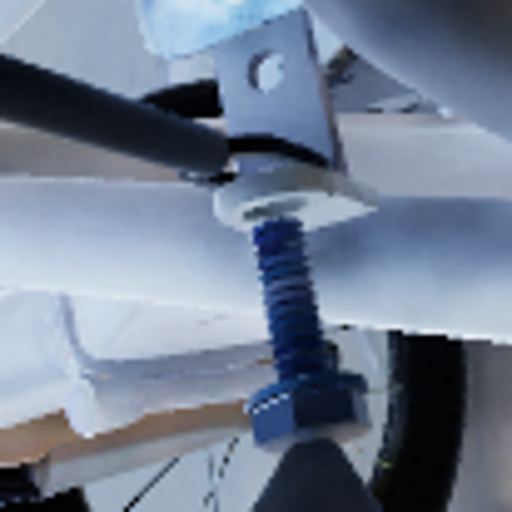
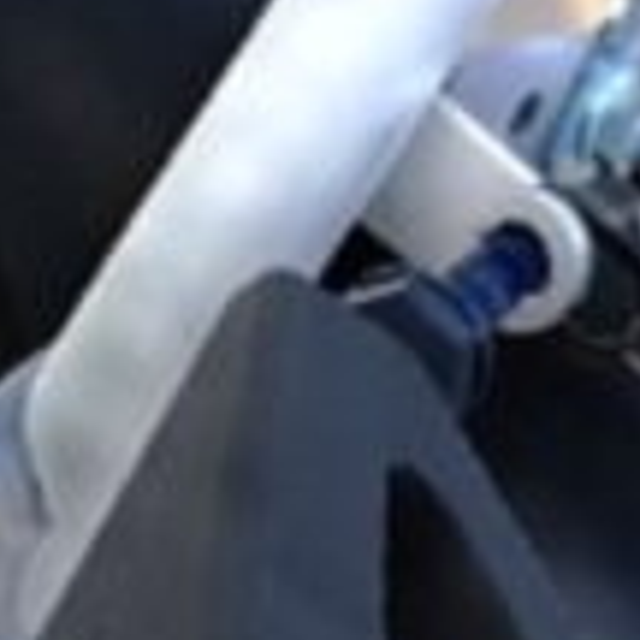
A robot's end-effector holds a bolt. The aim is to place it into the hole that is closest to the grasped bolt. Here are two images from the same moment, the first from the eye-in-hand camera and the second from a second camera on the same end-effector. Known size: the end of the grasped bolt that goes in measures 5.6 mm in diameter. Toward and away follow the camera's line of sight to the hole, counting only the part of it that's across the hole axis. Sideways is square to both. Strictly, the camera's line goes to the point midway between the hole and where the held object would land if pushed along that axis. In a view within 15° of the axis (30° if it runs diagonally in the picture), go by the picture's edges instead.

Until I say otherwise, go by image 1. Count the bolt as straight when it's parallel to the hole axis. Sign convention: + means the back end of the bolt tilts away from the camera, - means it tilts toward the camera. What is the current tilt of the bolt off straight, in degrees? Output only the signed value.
-8

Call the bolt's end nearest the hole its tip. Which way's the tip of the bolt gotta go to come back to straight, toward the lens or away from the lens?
Toward

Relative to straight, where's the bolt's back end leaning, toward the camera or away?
It's leaning toward the camera.
